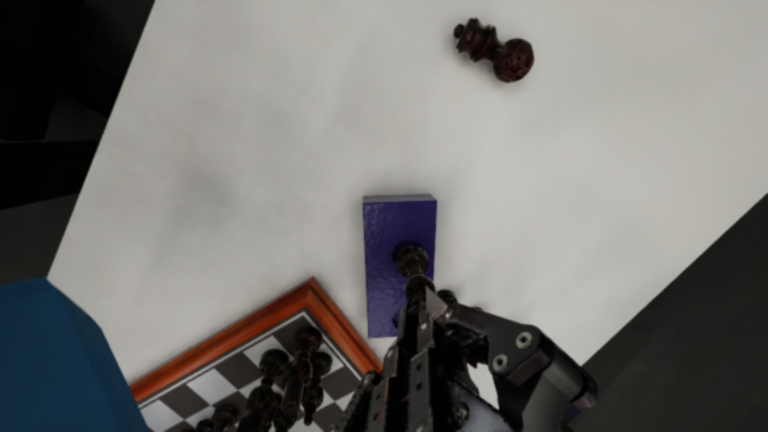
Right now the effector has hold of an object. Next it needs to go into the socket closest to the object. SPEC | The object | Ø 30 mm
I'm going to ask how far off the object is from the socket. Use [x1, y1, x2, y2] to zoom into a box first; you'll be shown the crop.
[370, 210, 470, 310]
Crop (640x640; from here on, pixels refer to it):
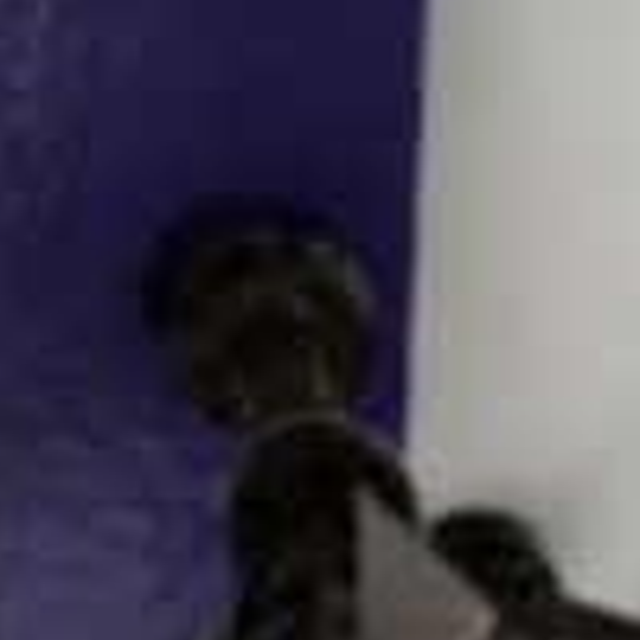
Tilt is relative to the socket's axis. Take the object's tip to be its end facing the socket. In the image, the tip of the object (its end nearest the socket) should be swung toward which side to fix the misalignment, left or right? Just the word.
left
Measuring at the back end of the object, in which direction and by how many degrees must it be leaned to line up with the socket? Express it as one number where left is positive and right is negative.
-3°
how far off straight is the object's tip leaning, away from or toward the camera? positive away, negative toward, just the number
-3°
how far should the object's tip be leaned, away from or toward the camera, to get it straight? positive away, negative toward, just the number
+3°
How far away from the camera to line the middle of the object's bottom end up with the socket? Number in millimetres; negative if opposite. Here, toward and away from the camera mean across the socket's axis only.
-1.2
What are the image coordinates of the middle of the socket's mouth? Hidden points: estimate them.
[243, 287]
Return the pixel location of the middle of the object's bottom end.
[264, 315]
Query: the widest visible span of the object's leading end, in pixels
207
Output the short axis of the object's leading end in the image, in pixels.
177
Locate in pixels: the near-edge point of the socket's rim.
[210, 197]
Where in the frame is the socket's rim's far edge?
[274, 373]
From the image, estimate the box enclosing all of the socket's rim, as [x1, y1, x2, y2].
[139, 190, 345, 380]
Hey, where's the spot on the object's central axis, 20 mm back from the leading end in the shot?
[283, 393]
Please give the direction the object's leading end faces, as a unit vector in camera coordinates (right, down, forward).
[-0.03, -0.37, 0.93]
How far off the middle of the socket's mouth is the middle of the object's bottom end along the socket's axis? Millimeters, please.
8.1 mm
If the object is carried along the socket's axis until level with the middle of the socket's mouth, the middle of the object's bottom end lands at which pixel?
[255, 290]
